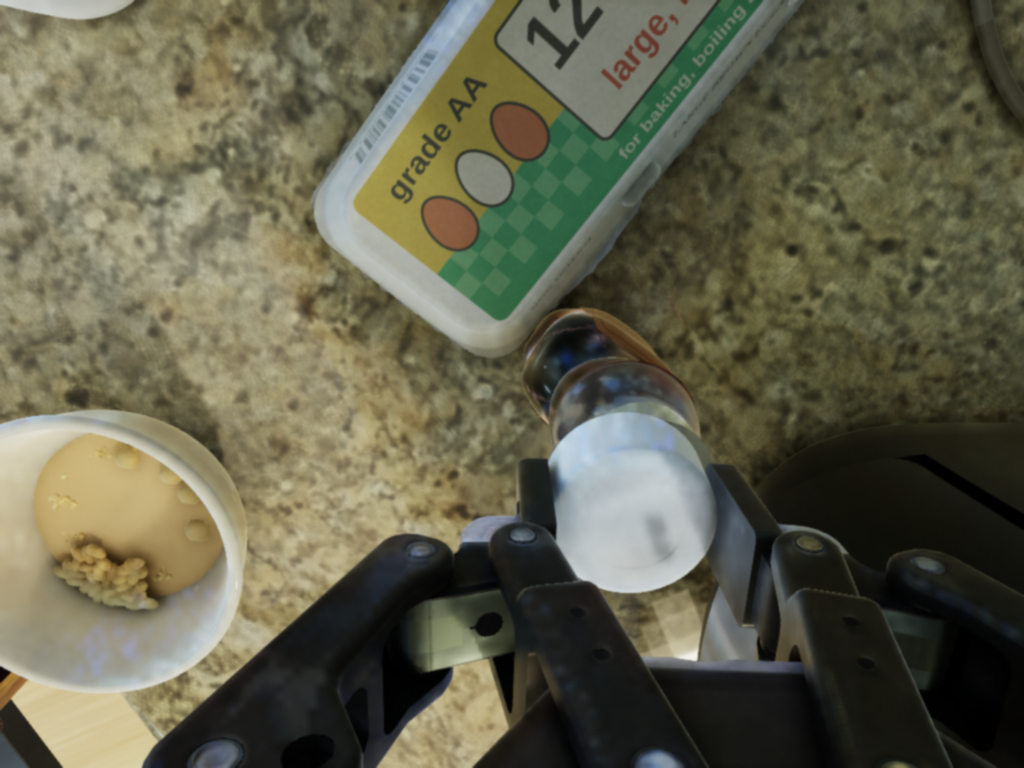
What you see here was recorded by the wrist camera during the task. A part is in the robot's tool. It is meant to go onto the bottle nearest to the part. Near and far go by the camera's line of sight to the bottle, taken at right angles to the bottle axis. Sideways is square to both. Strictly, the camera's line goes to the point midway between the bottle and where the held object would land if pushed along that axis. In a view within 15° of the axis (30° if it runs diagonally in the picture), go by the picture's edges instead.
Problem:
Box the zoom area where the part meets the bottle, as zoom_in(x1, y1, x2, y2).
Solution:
zoom_in(430, 310, 750, 630)
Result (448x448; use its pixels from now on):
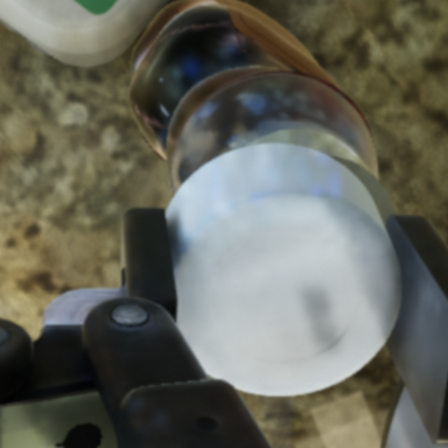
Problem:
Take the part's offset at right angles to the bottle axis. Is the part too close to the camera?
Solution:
Yes.
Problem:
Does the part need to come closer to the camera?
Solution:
No.
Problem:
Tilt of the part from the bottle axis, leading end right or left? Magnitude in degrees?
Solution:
4° right
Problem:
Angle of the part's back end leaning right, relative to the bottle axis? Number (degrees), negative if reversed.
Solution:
-4
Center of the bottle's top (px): (310,236)
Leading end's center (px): (269,246)
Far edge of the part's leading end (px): (315,333)
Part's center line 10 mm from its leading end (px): (276,272)
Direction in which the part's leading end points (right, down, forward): [0.03, -0.31, 0.95]
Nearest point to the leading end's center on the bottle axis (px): (330,272)
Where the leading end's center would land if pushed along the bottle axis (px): (253,212)
